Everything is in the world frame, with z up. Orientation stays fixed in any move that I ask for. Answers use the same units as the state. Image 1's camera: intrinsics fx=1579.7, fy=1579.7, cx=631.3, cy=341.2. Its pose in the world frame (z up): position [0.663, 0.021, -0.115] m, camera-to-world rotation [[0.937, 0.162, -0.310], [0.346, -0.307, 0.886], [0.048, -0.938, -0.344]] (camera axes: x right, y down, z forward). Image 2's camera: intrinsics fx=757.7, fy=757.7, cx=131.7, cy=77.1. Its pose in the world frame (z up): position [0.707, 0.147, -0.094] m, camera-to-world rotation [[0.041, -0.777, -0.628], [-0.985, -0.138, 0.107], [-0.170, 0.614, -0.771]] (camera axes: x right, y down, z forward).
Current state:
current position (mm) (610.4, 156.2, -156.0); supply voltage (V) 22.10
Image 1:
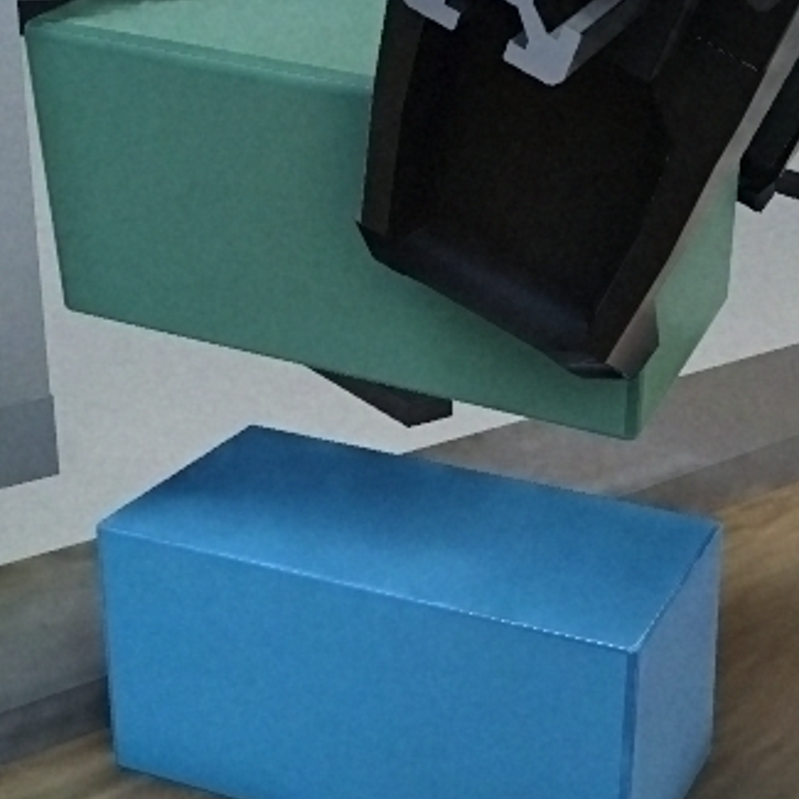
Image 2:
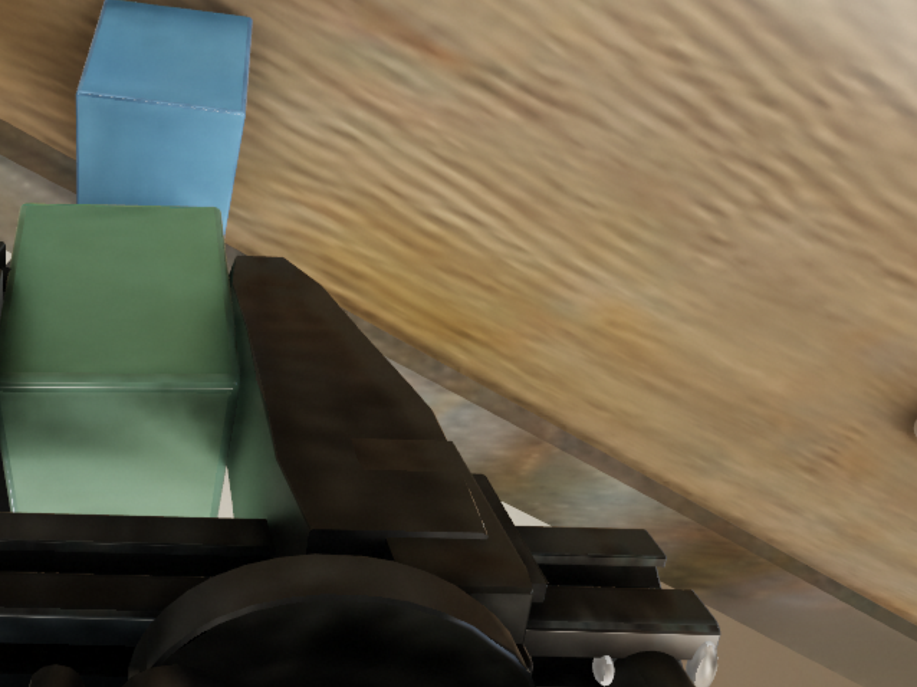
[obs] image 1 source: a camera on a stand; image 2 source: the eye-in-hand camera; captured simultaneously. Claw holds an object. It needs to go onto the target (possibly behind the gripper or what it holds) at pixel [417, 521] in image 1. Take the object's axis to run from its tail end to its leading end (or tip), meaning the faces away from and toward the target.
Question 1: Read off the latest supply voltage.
22.10 V
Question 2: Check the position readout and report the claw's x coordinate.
610.4
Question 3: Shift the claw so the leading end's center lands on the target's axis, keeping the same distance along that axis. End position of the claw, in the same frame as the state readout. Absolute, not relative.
(612.8, 154.5, -156.0)
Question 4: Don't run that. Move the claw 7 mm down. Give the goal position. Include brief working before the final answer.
Now at (610.4, 156.2, -156.0)
Move by (0.0, 0.0, -7.0)
x: 610.4 + 0.0 = 610.4
y: 156.2 + 0.0 = 156.2
z: -156.0 - 7.0 = -163.0
=> (610.4, 156.2, -163.0)
